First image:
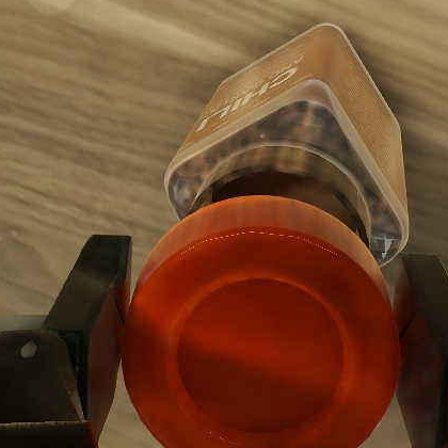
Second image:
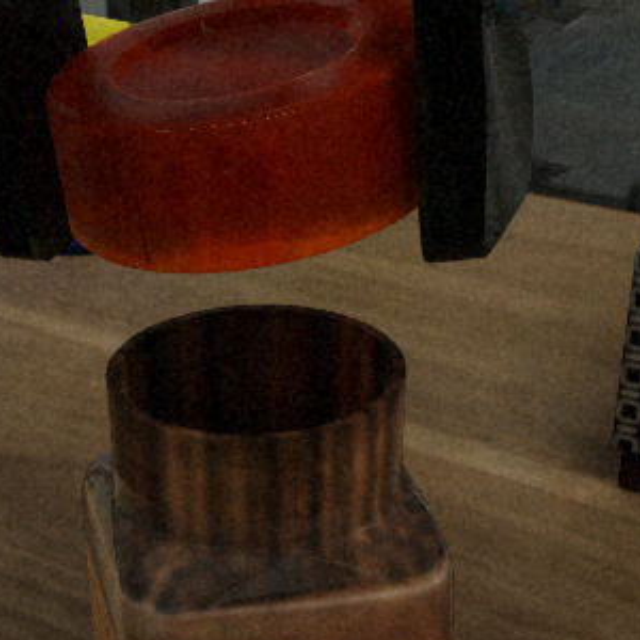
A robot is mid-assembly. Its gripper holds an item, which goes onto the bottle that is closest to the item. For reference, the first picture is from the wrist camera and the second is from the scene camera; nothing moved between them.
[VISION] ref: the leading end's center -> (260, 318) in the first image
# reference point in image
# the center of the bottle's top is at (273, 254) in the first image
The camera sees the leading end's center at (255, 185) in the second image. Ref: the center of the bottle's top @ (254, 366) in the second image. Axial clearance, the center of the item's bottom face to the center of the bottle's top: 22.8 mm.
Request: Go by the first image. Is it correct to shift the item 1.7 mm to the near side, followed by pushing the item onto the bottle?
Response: Not yet. Swing the item's back end 5 deg left and 6 deg to the far side, pivoting on its leading end. Then make that move, and guide it straight on.
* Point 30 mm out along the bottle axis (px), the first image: (255, 330)
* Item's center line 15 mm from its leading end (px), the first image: (259, 358)
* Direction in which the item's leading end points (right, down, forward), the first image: [0.04, -0.22, 0.97]
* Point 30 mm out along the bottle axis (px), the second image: (249, 129)
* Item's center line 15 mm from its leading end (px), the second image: (235, 60)
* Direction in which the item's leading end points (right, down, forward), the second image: [0.21, 0.81, 0.55]
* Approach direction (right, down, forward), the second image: [0.08, 0.84, 0.53]
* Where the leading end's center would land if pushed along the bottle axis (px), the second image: (258, 360)
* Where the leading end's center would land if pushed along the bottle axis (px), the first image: (273, 262)
